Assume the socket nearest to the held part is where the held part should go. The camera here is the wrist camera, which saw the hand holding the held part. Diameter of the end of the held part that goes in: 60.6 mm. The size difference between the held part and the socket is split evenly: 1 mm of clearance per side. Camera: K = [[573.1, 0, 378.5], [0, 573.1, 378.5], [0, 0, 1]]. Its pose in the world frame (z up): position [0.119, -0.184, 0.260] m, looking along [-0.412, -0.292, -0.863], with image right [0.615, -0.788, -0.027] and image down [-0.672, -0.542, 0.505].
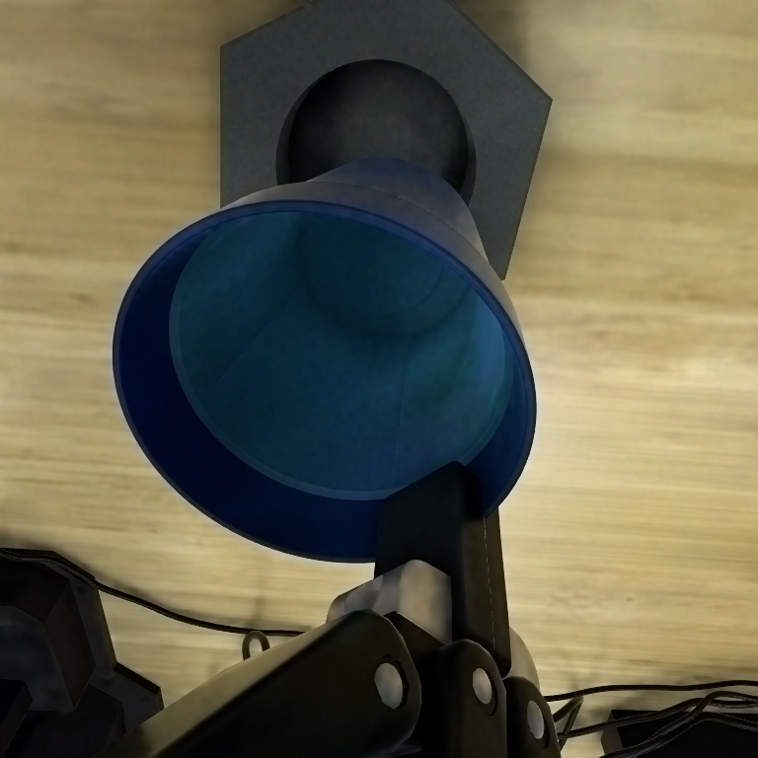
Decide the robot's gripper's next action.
Swing the held part's tail end 8° right, pivoting on its leading end. Shift the held part 3.3 mm left and 18.7 mm up in the image. Then slide it straight in.
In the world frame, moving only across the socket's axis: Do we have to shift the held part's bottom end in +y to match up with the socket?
yes
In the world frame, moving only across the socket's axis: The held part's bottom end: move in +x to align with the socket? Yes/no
yes
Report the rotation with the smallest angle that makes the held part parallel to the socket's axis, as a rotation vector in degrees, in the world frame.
[5, 6, 0]
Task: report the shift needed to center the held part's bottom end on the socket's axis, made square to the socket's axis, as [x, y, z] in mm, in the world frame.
[12.7, 14.1, 0.0]
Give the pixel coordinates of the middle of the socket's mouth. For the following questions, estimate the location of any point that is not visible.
[375, 173]
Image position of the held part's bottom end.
[384, 254]
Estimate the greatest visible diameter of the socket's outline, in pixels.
211 px
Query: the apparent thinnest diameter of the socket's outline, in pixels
200 px
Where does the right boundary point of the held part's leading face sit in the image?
[479, 259]
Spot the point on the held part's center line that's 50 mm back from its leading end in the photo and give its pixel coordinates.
[351, 332]
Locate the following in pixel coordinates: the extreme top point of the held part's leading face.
[384, 155]
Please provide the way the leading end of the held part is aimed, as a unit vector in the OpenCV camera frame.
[0.16, -0.53, 0.83]
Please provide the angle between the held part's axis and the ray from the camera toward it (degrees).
22°
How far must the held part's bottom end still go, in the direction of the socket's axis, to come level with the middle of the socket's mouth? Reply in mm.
Can't tell exactly from nearly end-on: about 17 to 37 mm. A side view would settle it.
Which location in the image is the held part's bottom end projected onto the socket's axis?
[373, 189]
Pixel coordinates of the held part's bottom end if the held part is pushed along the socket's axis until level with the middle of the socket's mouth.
[385, 233]
